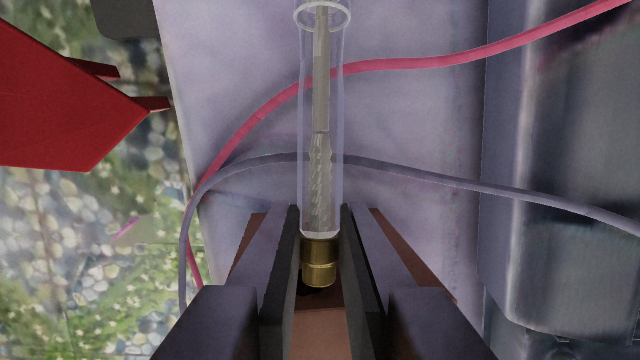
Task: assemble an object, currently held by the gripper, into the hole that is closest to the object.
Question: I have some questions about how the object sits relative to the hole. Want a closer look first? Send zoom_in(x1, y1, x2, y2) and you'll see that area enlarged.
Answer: zoom_in(190, 110, 440, 360)
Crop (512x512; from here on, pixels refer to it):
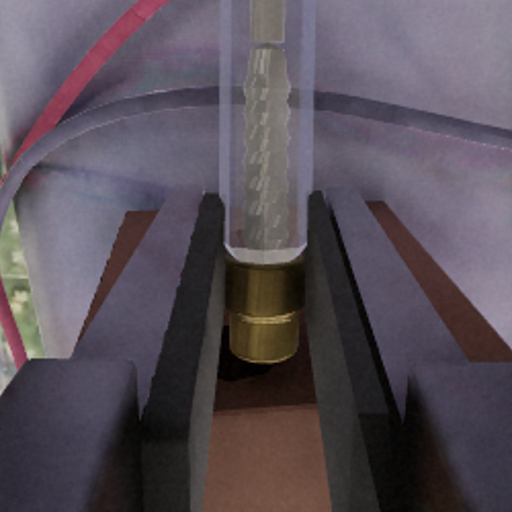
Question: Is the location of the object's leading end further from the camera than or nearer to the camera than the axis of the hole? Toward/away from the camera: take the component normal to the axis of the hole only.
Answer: nearer
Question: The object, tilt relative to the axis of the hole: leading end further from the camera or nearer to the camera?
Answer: nearer
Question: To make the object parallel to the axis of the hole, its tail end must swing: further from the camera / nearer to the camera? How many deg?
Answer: nearer, 10.5°
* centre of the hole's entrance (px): (235, 350)
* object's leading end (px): (263, 352)
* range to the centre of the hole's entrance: 8.5 cm
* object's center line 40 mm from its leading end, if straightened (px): (261, 51)
